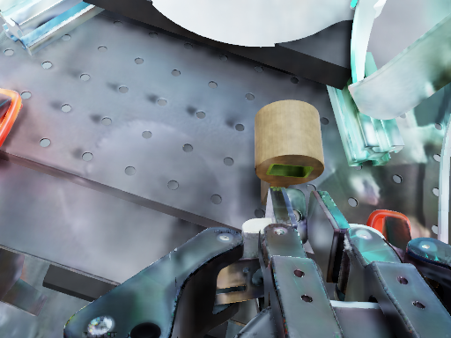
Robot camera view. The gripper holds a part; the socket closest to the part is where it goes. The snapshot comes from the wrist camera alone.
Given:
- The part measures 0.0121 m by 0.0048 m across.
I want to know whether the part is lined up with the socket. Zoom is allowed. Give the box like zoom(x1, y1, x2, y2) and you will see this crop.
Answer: zoom(230, 130, 330, 230)
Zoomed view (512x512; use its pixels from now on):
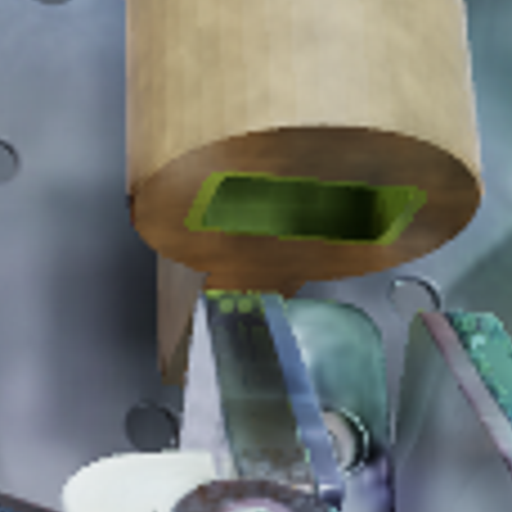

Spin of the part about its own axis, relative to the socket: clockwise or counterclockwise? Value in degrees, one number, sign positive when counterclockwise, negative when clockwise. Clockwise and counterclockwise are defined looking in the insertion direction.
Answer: -2

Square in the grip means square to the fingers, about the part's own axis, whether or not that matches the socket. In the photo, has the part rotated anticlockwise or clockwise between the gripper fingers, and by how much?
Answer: It has rotated 9° clockwise between the fingers.

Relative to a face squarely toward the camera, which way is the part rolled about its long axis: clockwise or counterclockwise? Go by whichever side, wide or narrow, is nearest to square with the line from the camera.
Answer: Clockwise

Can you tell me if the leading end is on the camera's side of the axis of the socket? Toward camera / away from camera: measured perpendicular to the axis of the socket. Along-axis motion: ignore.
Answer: No

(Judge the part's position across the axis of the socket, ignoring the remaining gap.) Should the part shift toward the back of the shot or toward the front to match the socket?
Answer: Toward the front

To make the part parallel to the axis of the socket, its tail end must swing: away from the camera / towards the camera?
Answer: Towards

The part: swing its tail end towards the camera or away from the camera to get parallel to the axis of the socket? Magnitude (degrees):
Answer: Towards, 6 deg
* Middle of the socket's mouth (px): (304, 209)
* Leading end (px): (309, 306)
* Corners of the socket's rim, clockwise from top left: (224, 174), (416, 192), (378, 242), (196, 226)
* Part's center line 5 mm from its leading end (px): (313, 359)
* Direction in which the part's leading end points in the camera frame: [0.00, -0.93, 0.37]
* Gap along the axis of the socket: 9 mm
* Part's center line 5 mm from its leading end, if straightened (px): (312, 358)
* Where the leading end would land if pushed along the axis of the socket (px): (304, 221)
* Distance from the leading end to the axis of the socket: 2 mm
